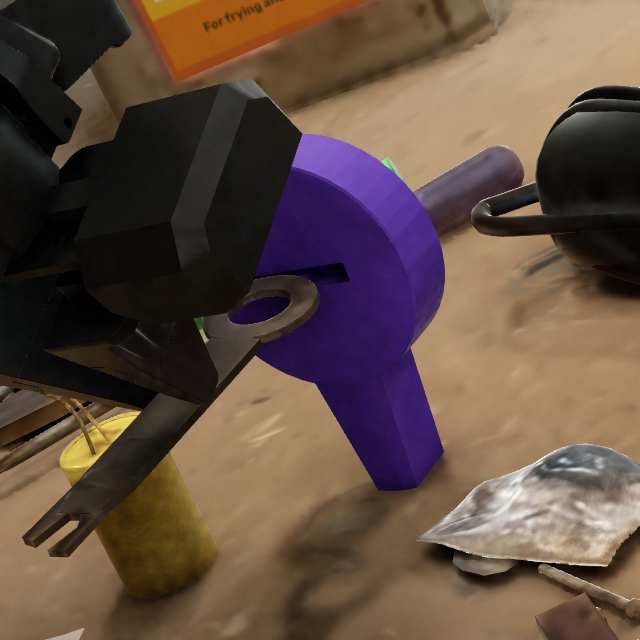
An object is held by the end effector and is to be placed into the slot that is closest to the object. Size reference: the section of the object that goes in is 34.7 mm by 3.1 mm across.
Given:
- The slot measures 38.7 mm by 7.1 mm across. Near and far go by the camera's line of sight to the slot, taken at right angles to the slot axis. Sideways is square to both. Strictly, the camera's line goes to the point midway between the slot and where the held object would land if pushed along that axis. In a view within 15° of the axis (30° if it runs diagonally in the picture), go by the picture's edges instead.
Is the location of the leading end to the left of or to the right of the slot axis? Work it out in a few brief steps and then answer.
Leading end at (289, 278), slot at (299, 279)
Gap along the axis ≈ 0.6 mm
Pushed straight in, it lands at (290, 277)
Its miss has a component of 8.0 px left
Scale that way ≈ 3.01 px/mm
Offset = 8.0 / 3.01 = 2.7 mm
Final answer: Left

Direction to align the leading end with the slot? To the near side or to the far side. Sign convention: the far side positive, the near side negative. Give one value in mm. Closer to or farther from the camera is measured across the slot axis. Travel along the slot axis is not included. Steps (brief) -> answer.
Leading end at (289, 278), slot at (299, 279)
Gap along the axis ≈ 0.6 mm
Pushed straight in, it lands at (290, 277)
Its miss has a component of 5.5 px to the far side
Scale that way ≈ 2.16 px/mm
Offset = 5.5 / 2.16 = 2.5 mm
Final answer: -2.5

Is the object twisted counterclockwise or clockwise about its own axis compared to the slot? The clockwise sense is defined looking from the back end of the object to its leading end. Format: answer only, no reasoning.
Clockwise

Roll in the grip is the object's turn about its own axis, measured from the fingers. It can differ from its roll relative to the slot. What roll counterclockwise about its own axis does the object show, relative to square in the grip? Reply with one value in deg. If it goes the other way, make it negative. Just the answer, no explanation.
-10

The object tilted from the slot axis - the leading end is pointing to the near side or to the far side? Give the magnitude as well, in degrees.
1° to the near side

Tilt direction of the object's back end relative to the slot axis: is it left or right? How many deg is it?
1° right

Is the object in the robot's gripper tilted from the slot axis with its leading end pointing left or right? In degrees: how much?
1° left

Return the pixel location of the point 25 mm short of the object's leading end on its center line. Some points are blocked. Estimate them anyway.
(252, 319)

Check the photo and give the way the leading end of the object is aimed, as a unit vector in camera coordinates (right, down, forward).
[0.47, -0.54, 0.70]

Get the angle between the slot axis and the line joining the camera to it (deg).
44

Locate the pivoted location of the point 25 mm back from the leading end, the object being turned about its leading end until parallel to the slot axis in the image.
(252, 317)
